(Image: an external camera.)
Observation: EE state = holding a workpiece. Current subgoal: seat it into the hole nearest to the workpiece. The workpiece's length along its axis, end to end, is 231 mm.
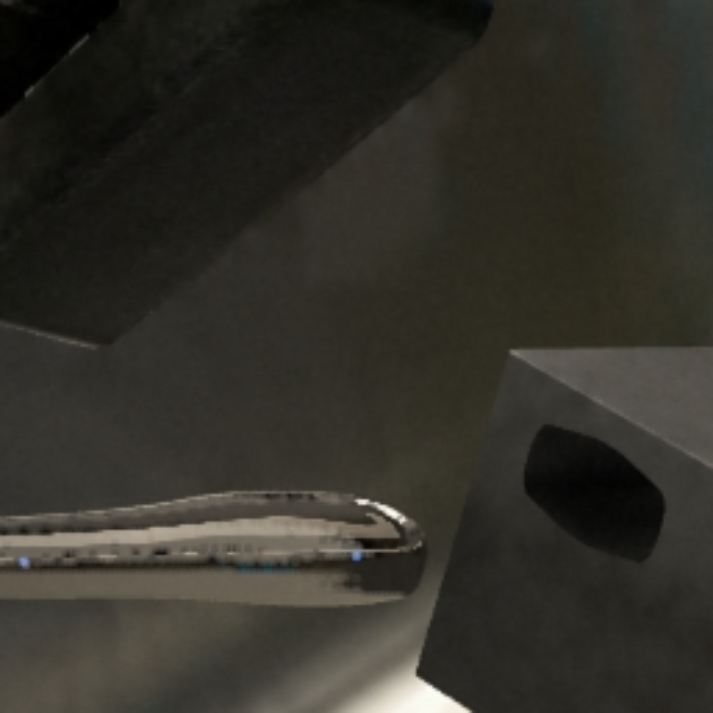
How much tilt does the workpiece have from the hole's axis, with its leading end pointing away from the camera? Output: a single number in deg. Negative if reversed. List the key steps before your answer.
If it were straight, the workpiece would be seen about 45° from end-on
It's seen about 45° from end-on
Its back end leans 45 - 45 = 0°
=> 0
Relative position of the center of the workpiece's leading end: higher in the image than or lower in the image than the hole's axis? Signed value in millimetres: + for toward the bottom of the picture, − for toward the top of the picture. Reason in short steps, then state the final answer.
Leading end at (402, 543), hole at (593, 492)
Gap along the axis ≈ 20.3 mm
Pushed straight in, it lands at (515, 536)
Its miss has a component of 39.5 px toward the bottom of the picture
Scale that way ≈ 7.9 px/mm
Offset = 39.5 / 7.9 = 5.0 mm
=> 5.0
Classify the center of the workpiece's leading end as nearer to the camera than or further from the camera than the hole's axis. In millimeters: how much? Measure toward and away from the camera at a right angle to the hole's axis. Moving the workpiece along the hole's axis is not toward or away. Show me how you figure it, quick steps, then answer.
Leading end at (402, 543), hole at (593, 492)
Gap along the axis ≈ 20.3 mm
Pushed straight in, it lands at (515, 536)
Its miss has a component of 80.3 px further from the camera
Scale that way ≈ 5.74 px/mm
Offset = 80.3 / 5.74 = 14.0 mm
=> further, 14.0 mm
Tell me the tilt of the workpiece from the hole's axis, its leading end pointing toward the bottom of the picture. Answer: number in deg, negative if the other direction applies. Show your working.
Leading end at (402, 543)
50 mm back along its center line: (96, 554)
If it were straight, that would be at (92, 562)
The difference has a component of 8.0 px toward the top of the picture
At about 8.71 px/mm, that's 8.0 / 8.71 = 0.9 mm
Its back end leans asin(0.9 / 50) = 1° that way, so its leading end points toward the bottom of the picture
=> 1
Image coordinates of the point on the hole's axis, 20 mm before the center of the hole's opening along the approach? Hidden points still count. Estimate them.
(481, 498)
